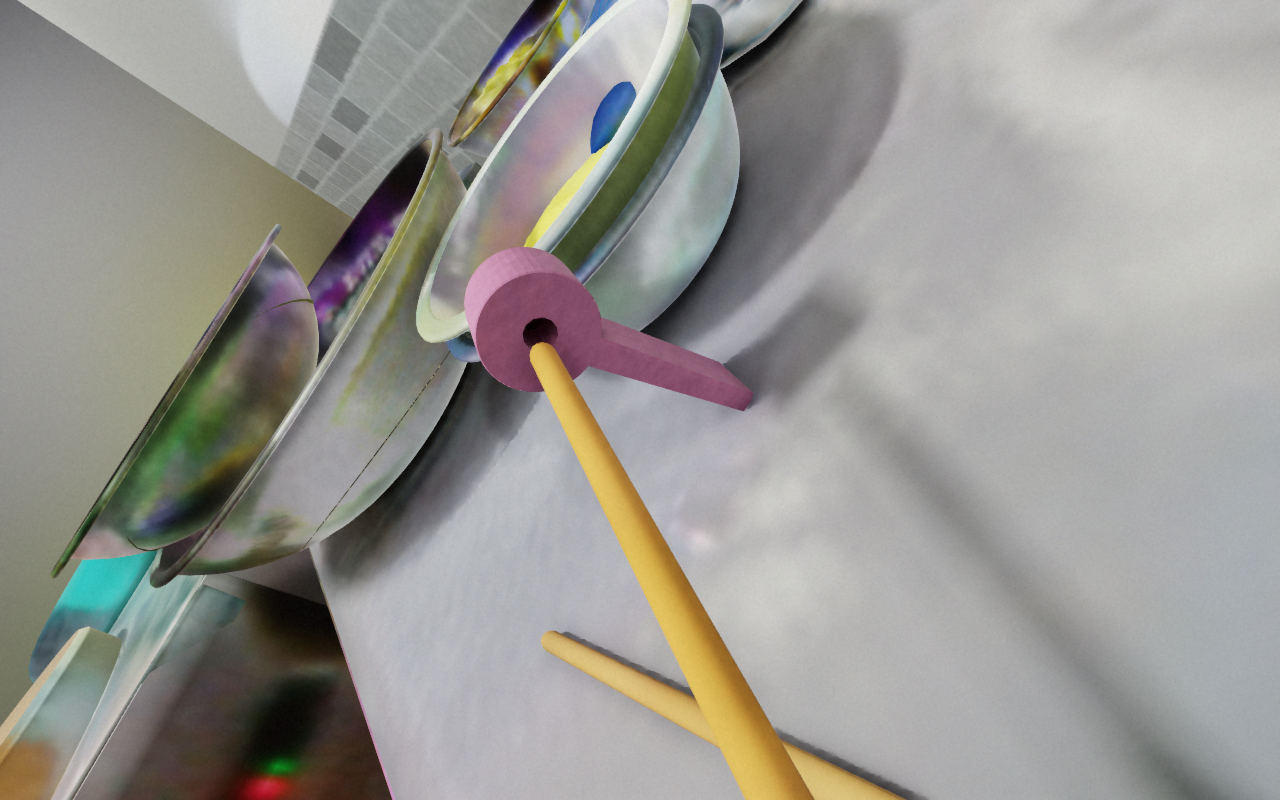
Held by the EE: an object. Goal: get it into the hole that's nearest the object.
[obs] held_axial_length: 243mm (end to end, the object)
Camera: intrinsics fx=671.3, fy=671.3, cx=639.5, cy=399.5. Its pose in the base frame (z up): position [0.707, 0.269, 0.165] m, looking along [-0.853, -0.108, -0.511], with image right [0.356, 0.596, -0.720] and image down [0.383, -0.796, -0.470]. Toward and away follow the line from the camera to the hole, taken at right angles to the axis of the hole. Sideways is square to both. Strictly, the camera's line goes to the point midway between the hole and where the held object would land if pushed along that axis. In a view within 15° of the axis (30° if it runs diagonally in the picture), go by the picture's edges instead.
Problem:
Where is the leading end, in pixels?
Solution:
(540, 351)
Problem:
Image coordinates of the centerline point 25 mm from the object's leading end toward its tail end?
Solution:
(571, 409)
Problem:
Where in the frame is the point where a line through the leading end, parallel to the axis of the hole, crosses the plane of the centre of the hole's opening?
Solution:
(534, 339)
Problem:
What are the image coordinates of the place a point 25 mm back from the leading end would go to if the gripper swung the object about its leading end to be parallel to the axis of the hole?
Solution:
(563, 394)
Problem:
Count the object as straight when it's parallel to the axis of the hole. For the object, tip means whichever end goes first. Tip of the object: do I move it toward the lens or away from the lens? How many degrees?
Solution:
Away from the lens, 10°
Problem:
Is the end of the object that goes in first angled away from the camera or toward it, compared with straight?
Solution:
toward
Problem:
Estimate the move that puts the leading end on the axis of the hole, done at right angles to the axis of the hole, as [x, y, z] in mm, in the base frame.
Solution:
[0.1, 1.9, -0.6]
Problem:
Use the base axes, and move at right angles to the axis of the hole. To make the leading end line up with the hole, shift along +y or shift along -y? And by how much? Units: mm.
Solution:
+y, 2 mm
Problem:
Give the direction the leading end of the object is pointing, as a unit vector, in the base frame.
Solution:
[-0.98, 0.14, 0.15]
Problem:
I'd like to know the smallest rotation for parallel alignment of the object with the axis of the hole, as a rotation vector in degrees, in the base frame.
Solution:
[0, -9, 5]
